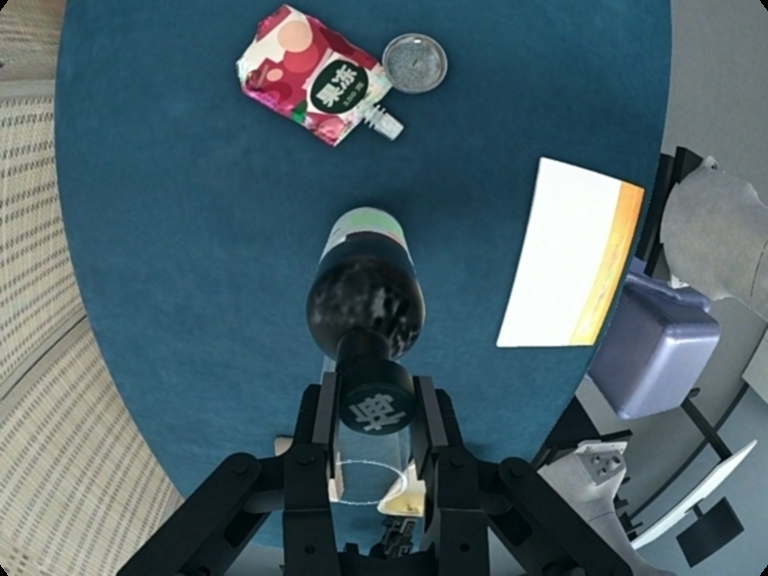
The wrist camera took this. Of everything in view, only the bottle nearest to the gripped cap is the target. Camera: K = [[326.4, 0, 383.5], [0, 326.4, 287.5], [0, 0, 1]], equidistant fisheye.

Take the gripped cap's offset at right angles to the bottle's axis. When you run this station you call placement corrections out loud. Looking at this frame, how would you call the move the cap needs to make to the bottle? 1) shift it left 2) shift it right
1
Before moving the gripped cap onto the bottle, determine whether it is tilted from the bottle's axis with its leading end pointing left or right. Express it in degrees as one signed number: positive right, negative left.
0
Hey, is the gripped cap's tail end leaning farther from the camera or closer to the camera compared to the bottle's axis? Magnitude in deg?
closer, 2 degrees
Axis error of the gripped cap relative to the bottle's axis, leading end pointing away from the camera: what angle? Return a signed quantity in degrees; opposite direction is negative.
+2
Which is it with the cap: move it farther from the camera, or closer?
Move it closer to the camera, 1.5 mm.
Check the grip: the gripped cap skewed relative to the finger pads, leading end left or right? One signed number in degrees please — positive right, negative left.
0
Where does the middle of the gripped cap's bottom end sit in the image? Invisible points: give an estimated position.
[376, 386]
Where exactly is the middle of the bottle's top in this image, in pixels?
[363, 375]
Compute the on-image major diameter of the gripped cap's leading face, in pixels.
73 px
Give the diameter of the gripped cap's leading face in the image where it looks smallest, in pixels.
53 px
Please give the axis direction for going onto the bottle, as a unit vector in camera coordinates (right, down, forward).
[-0.04, -0.45, 0.89]
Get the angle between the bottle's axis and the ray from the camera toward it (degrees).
42 degrees
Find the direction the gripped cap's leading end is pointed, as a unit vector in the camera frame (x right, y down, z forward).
[-0.04, -0.43, 0.90]
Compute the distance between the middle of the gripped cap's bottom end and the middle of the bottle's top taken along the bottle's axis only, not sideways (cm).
0.50 cm
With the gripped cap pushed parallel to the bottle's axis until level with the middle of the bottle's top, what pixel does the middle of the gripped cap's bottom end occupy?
[376, 378]
